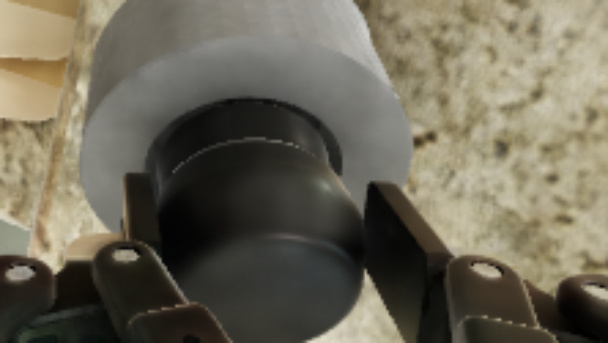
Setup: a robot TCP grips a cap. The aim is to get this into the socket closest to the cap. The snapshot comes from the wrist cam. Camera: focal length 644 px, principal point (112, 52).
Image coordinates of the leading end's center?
(240, 168)

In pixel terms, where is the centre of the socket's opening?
(241, 174)

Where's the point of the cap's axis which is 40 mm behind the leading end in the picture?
(263, 289)

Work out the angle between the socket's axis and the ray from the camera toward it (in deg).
45°

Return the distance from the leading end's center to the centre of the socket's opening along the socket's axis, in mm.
3 mm

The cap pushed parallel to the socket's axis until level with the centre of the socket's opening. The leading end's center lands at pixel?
(239, 161)

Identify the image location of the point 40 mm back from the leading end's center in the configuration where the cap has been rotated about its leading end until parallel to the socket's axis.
(260, 291)

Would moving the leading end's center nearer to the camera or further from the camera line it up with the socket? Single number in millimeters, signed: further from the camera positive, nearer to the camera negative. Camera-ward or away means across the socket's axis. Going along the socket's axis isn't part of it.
5

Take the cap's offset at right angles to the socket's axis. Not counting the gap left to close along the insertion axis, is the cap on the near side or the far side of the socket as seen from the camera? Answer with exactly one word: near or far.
near
